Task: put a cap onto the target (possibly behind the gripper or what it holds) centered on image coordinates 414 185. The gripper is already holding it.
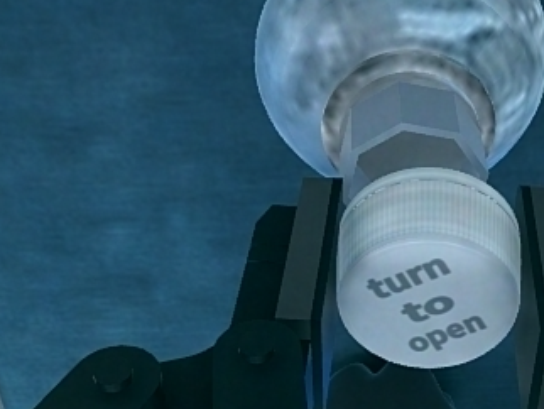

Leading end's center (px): [428, 240]
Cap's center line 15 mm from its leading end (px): [427, 299]
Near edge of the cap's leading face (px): [421, 166]
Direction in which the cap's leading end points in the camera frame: [0.04, -0.60, 0.80]
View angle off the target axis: 35 degrees
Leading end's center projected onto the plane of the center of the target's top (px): [426, 223]
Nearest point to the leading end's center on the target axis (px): [416, 201]

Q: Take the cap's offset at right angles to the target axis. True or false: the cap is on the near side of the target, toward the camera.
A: False

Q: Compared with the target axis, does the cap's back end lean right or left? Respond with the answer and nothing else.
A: Left

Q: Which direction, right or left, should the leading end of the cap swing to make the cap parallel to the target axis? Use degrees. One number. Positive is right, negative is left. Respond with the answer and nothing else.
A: -4
